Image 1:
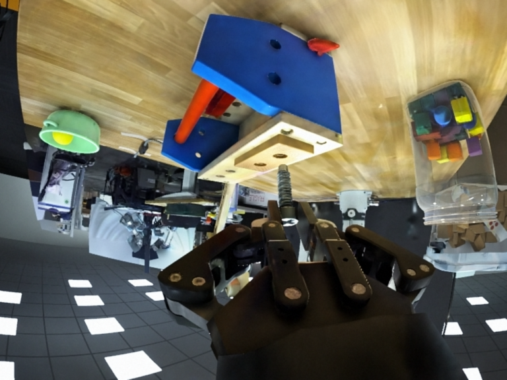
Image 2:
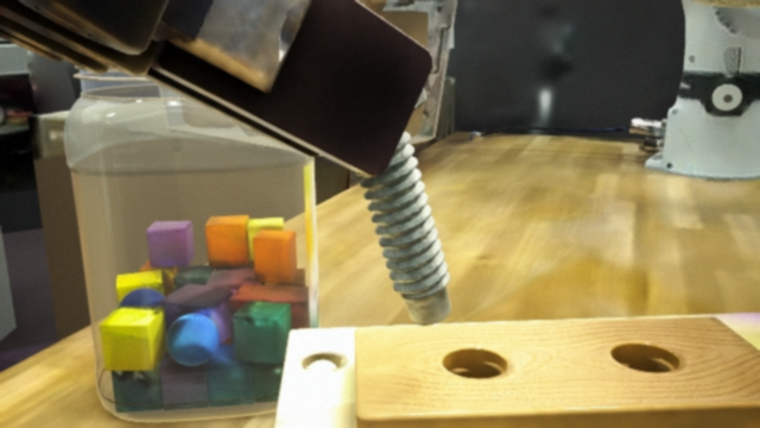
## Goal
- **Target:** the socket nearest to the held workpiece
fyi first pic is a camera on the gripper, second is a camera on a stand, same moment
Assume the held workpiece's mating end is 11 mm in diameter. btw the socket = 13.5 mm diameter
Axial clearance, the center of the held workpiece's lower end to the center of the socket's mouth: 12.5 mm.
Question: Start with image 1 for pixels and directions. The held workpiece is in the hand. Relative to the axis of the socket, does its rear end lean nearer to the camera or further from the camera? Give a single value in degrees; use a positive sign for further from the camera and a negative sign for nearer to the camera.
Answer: -16

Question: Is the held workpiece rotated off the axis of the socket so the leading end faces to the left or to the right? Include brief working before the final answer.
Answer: Leading end at (282, 166)
50 mm back along its center line: (286, 221)
If it were straight, that would be at (280, 224)
The difference has a component of 5.9 px to the right
At about 1.24 px/mm, that's 5.9 / 1.24 = 4.8 mm
Its rear end leans asin(4.8 / 50) = 6° that way, so its leading end points to the left
Answer: left

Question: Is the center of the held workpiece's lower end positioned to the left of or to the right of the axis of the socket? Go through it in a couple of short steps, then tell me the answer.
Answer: Leading end at (282, 166), socket at (280, 156)
Gap along the axis ≈ 12.5 mm
Pushed straight in, it lands at (283, 152)
Its miss has a component of 2.8 px to the right
Scale that way ≈ 1.1 px/mm
Offset = 2.8 / 1.1 = 2.5 mm
Answer: right

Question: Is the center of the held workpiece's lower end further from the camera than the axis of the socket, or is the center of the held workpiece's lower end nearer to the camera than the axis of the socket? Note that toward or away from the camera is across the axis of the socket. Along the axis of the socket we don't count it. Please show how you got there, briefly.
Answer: Image 1: leading end at (282, 166), socket at (280, 156)
Image 2: leading end at (431, 315), socket at (474, 362)
Let g be the gap along the axis, d the offset away from image 1's camera, and s the offset to the right in image 1
s ≈ 2.5 mm
In image 1 it looks 8.6 mm out along the axis: 0.95 g + 0.32 d = 8.6
In image 2 it looks -8.7 mm across the axis (right is positive): 0.69 d - 0.72 s = -8.7
Solving: g = 12.4 mm, d = -10.0 mm
Answer: nearer

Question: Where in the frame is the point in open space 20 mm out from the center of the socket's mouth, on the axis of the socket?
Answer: (279, 177)

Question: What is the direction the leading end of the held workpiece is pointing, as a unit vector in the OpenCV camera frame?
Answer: [0.00, -0.90, 0.44]

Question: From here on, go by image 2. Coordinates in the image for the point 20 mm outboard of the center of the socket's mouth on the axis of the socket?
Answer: (477, 272)

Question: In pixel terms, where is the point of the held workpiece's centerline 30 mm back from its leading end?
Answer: (390, 177)

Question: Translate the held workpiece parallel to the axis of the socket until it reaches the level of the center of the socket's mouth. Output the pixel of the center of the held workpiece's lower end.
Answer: (431, 372)

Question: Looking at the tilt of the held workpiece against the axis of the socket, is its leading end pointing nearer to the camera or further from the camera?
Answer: further

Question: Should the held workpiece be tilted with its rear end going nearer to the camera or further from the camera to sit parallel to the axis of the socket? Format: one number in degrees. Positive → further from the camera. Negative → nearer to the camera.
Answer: 7

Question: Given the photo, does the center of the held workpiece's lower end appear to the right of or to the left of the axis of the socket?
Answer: left

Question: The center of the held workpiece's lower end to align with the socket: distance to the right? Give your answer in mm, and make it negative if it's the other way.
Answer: 8.9
